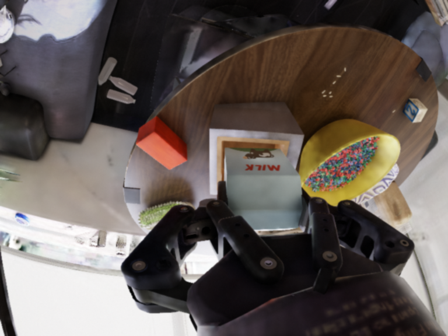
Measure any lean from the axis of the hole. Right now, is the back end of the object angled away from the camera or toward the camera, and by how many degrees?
Toward the camera, 10 degrees
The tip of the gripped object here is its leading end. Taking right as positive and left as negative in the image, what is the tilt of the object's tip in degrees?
-5°
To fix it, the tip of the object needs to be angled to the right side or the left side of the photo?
It needs to be angled to the right side.
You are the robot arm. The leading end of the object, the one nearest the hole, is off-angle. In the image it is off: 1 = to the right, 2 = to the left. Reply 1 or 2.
2
